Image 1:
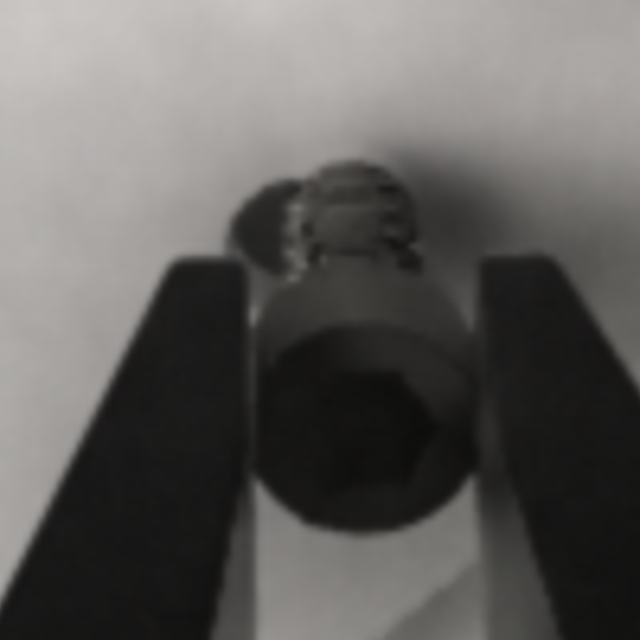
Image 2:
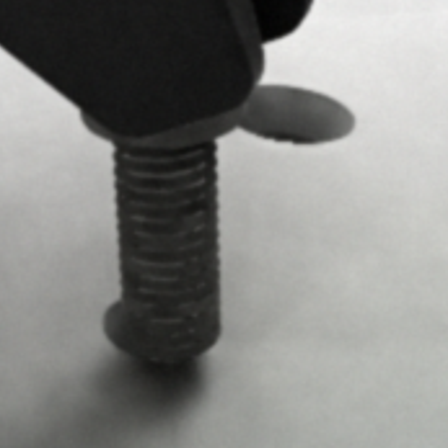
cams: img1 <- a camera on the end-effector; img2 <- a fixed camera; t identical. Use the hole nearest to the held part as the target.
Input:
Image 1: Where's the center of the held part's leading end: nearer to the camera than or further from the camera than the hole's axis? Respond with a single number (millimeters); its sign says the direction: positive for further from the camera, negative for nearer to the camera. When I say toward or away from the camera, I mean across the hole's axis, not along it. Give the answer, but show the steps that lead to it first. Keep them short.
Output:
Image 1: leading end at (348, 219), hole at (299, 251)
Image 2: leading end at (172, 334), hole at (153, 325)
Let g be the gap along the axis, d the offset away from image 1's camera, and s the offset to the right in image 1
s ≈ 3.1 mm
In image 1 it looks -1.8 mm out along the axis: 0.28 g + 0.96 d - 0.03 s = -1.8
In image 2 it looks -0.6 mm out along the axis: 0.79 g + 0.13 d - 0.59 s = -0.6
Solving: g = 1.9 mm, d = -2.3 mm
Final answer: -2.3
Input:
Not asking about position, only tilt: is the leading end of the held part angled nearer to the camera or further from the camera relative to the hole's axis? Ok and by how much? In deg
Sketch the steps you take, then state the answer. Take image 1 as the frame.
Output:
Leading end at (348, 219)
20 mm back along its center line: (359, 362)
If it were straight, that would be at (359, 318)
The difference has a component of 44.3 px further from the camera
At about 17.49 px/mm, that's 44.3 / 17.49 = 2.5 mm
Its rear end leans asin(2.5 / 20) = 7° that way, so its leading end points nearer to the camera
Final answer: Nearer, 7°
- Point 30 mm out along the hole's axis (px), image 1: (308, 412)
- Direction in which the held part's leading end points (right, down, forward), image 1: [-0.02, -0.37, 0.93]
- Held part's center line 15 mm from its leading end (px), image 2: (165, 176)
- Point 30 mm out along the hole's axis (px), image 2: (184, 8)
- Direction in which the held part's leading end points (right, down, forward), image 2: [0.08, 0.94, 0.34]
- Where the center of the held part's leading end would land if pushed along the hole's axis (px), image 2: (170, 353)
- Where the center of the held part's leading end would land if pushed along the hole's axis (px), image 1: (347, 211)
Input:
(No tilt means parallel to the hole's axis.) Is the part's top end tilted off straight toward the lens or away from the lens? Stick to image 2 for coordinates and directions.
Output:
Away from the lens, 2 degrees.
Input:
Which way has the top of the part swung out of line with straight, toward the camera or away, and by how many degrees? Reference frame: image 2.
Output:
Away from the camera, 2°
